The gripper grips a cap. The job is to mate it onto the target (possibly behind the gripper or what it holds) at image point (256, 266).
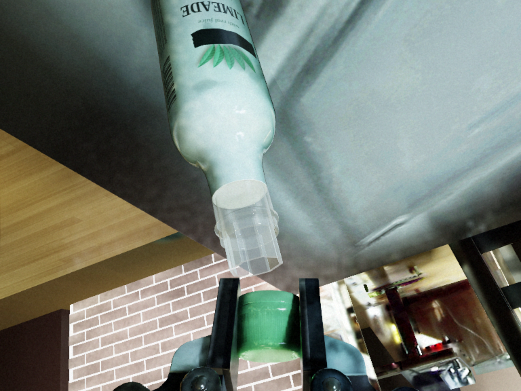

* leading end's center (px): (268, 301)
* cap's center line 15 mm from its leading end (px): (269, 342)
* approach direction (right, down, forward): [-0.22, -0.85, 0.48]
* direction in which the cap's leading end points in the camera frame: [0.00, -0.83, 0.55]
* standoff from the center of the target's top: 11 mm
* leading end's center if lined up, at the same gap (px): (263, 296)
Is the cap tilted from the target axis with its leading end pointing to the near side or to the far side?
far side
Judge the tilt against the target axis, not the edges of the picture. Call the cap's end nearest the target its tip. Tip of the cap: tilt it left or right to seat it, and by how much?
Left by 13°
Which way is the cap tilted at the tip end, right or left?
Right
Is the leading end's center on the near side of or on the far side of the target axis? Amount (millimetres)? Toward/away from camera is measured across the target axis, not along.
far side, 9 mm
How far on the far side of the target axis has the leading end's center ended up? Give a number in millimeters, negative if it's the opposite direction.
9
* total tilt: 14°
